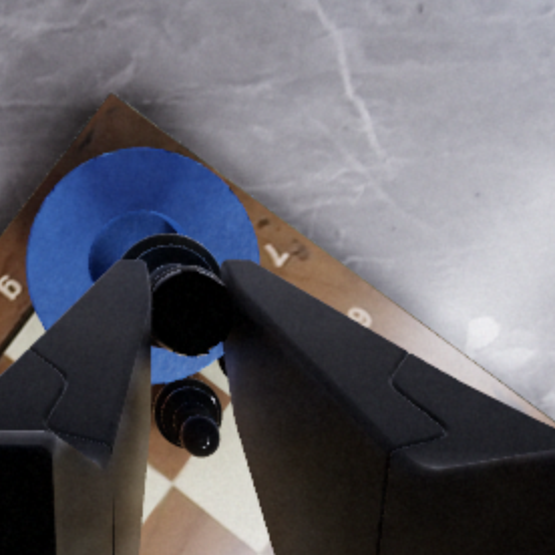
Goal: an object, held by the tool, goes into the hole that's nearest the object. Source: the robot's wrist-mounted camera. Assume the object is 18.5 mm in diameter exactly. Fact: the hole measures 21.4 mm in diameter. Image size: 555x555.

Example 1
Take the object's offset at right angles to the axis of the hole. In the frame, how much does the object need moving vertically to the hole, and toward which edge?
2.3 mm, toward the top edge

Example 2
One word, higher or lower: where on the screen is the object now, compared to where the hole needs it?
lower

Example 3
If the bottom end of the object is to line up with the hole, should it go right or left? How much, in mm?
Left, 2.0 mm
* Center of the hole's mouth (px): (142, 264)
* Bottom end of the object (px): (167, 289)
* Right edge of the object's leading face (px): (223, 289)
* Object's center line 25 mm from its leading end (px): (188, 310)

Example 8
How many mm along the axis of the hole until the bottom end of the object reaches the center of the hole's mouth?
Unclear when looking along the axis: probably 19 to 35 mm. A side view would settle it.
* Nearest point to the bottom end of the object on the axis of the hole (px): (154, 275)
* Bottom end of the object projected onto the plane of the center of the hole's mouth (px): (152, 275)
